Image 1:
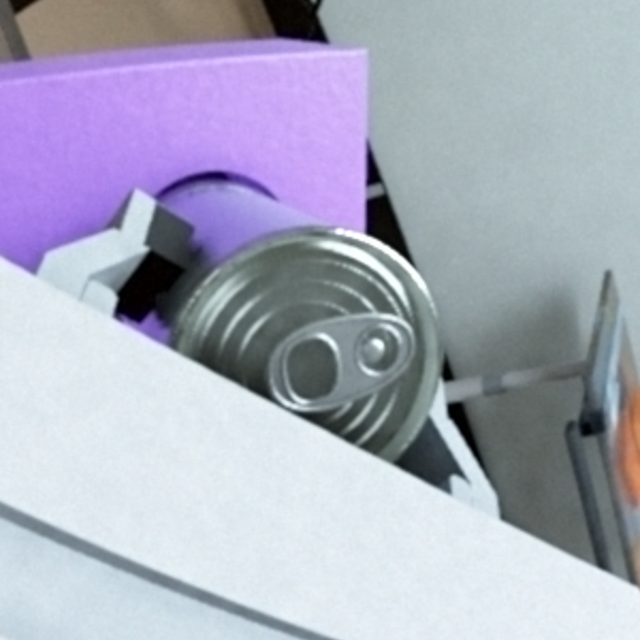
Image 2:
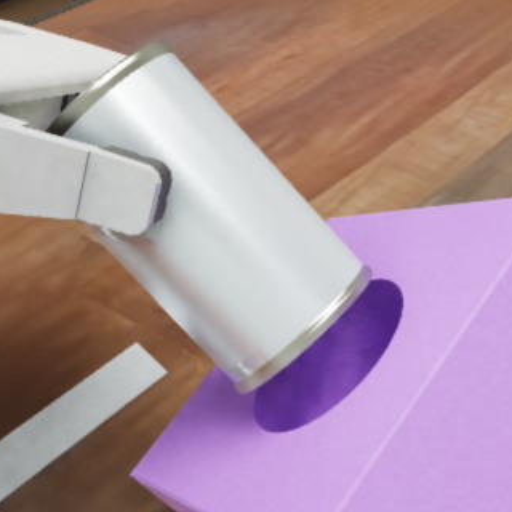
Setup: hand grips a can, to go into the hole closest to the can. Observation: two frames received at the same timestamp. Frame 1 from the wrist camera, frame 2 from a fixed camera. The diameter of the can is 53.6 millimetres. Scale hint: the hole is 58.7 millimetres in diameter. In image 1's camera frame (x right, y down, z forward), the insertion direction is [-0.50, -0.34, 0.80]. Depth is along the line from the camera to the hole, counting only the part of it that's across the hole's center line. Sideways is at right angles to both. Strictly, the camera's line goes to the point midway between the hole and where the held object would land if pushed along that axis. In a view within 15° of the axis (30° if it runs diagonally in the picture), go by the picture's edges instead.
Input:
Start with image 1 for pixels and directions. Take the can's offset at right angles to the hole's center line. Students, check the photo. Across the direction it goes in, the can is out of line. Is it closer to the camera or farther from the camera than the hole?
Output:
Closer
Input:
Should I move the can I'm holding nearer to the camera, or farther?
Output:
I should move it farther.
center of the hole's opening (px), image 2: [325, 353]
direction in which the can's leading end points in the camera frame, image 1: [-0.26, -0.25, 0.93]
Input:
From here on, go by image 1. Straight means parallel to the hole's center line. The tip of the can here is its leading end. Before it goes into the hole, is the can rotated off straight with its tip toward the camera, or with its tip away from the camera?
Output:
It's rotated with its tip away from the camera.
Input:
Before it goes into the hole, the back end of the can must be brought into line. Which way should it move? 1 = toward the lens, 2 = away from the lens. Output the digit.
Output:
2
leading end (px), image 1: [213, 275]
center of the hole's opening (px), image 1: [208, 270]
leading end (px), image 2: [307, 332]
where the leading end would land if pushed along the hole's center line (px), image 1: [201, 267]
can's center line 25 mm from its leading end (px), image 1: [233, 295]
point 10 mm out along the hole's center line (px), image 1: [224, 280]
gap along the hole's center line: 7.9 mm
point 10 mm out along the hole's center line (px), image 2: [303, 331]
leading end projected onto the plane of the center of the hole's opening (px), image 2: [324, 349]
